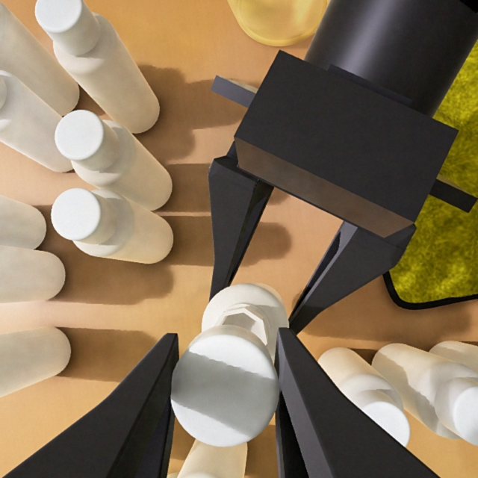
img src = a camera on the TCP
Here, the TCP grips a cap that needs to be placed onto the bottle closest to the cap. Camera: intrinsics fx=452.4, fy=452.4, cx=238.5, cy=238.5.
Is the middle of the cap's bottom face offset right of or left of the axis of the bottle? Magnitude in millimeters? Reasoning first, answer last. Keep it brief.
Leading end at [227, 371], bottle at [239, 336]
Gap along the axis ≈ 34.0 mm
Pushed straight on, it lands at [237, 351]
Its miss has a component of 1.9 px left
Scale that way ≈ 2.87 px/mm
Offset = 1.9 / 2.87 = 0.7 mm
So: Left, 0.7 mm

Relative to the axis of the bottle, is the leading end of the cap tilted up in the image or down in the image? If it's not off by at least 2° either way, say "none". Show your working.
Leading end at [227, 371]
20 mm back along its center line: [224, 388]
If it were straight, that would be at [218, 388]
The difference has a component of 0.3 px up in the image
At about 4.49 px/mm, that's 0.3 / 4.49 = 0.1 mm
Its tail end leans asin(0.1 / 20) = 0° that way
So: none

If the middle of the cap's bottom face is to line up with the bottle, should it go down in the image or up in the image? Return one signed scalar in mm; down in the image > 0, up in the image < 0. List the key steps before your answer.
Leading end at [227, 371], bottle at [239, 336]
Gap along the axis ≈ 34.0 mm
Pushed straight on, it lands at [237, 351]
Its miss has a component of 15.2 px down in the image
Scale that way ≈ 2.93 px/mm
Offset = 15.2 / 2.93 = 5.2 mm
So: -5.2

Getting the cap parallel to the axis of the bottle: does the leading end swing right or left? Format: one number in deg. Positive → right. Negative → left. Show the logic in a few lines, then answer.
Leading end at [227, 371]
20 mm back along its center line: [224, 388]
If it were straight, that would be at [218, 388]
The difference has a component of 6.9 px right
At about 4.35 px/mm, that's 6.9 / 4.35 = 1.6 mm
Its tail end leans asin(1.6 / 20) = 5° that way, so its leading end points left
So: 5

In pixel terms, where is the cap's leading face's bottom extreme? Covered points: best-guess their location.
[226, 419]

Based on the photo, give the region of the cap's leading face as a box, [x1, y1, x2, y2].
[180, 324, 273, 419]

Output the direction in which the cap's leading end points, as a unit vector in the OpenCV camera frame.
[0.00, 0.10, 1.00]

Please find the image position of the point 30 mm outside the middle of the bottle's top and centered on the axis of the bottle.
[230, 349]

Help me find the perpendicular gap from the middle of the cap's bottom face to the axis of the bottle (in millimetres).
5.2 mm
